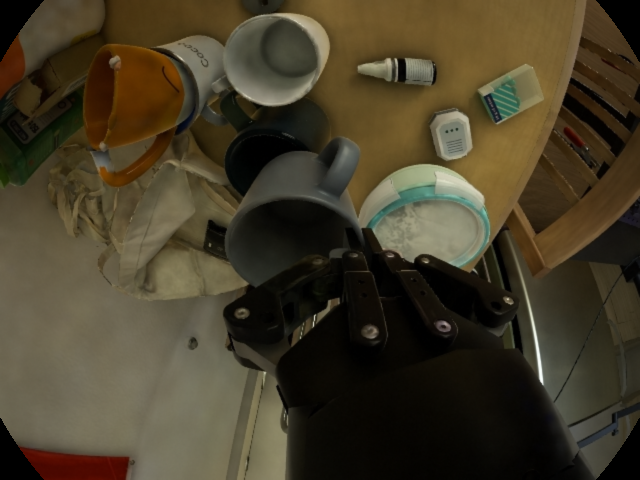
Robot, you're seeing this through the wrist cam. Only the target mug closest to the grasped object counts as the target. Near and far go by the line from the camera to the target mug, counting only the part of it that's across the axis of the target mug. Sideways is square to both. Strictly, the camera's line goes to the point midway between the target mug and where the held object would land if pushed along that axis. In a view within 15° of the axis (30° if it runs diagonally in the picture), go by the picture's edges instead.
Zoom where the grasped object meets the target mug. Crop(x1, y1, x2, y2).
crop(210, 80, 450, 320)
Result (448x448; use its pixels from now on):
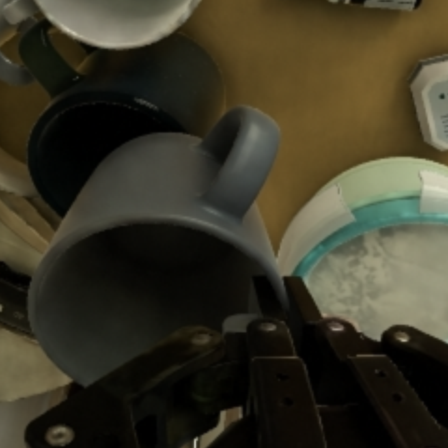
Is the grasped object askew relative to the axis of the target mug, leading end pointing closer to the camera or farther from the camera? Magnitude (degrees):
farther, 14°
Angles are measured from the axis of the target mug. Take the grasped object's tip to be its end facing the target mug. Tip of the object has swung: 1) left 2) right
1
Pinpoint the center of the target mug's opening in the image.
(111, 177)
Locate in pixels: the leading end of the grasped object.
(169, 205)
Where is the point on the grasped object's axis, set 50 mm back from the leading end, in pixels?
(162, 269)
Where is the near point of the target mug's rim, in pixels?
(134, 108)
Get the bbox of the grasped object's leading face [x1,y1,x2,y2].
[91, 131, 248, 268]
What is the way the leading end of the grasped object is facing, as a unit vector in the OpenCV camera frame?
[-0.01, -0.65, 0.76]
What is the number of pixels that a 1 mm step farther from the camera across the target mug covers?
1.5
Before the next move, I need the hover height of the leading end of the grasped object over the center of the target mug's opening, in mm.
14 mm
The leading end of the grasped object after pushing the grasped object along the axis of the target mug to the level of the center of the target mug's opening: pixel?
(174, 187)
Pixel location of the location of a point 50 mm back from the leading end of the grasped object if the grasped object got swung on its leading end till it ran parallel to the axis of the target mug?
(145, 285)
